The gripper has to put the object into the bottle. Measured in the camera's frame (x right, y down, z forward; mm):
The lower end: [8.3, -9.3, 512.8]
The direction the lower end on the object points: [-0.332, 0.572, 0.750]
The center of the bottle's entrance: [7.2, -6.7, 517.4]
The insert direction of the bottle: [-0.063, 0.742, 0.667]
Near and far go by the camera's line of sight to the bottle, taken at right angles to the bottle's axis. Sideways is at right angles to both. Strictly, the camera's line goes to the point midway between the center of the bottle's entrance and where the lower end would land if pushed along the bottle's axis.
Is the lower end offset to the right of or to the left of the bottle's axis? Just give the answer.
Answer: right

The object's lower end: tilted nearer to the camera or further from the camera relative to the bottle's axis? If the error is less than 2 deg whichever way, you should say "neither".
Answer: further

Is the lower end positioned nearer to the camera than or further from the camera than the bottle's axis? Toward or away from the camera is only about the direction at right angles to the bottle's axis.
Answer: nearer

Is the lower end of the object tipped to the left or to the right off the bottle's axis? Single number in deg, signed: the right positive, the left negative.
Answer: -16.6
